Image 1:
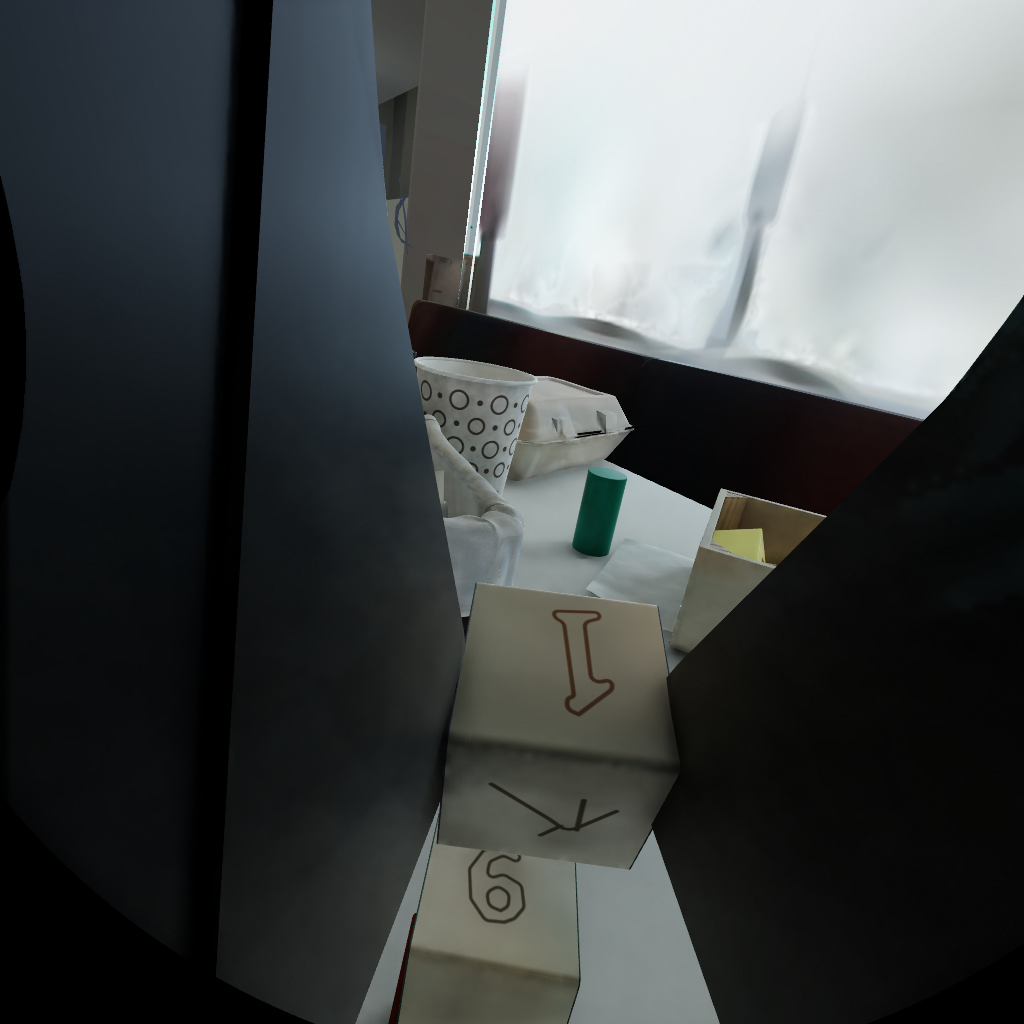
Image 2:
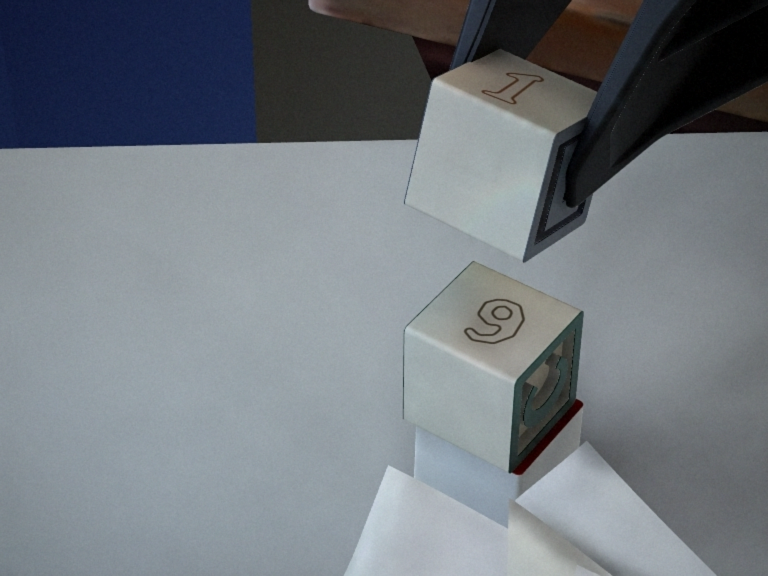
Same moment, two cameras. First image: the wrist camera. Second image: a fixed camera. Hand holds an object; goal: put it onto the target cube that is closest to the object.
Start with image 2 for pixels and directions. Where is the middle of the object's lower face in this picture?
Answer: (495, 214)
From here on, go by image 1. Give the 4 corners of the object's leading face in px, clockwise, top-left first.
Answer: (463, 689), (617, 708), (629, 872), (435, 847)
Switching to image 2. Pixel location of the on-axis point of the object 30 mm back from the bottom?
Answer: (528, 92)
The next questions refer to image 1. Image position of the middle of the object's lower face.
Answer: (536, 770)
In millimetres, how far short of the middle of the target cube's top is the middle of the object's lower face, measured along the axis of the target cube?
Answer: 29.9 mm
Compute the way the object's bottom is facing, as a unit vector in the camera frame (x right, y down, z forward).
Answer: [-0.09, 0.80, 0.60]
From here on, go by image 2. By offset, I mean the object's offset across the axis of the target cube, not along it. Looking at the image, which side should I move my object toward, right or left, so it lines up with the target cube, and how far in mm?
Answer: Right, 1.3 mm
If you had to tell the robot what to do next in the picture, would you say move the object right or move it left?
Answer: I'd say move it right.
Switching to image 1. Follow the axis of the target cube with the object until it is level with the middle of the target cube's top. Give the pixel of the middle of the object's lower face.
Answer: (509, 888)
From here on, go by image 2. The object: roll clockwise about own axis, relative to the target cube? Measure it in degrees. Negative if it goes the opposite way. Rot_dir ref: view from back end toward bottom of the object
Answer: -1.3
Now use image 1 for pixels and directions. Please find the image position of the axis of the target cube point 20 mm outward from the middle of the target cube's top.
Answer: (518, 809)
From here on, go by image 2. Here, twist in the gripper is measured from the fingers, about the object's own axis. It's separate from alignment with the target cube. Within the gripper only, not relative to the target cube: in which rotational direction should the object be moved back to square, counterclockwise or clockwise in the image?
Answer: Clockwise
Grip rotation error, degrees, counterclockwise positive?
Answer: +1.7°
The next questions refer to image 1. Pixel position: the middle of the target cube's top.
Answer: (501, 886)
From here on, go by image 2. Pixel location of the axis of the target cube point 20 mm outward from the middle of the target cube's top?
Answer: (498, 252)
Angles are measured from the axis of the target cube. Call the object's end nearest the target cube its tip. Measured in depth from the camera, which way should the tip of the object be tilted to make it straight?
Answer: Away from the camera
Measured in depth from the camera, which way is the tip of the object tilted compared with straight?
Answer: Toward the camera
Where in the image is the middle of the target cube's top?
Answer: (494, 318)
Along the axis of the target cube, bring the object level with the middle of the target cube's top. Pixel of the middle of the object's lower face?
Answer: (489, 315)
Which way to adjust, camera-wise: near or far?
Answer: Near.
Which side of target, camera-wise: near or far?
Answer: Far.
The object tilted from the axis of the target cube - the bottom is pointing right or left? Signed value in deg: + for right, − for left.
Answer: -10.7
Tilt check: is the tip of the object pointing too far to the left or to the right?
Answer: left
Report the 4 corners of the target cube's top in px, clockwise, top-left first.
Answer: (402, 327), (474, 258), (585, 309), (516, 382)
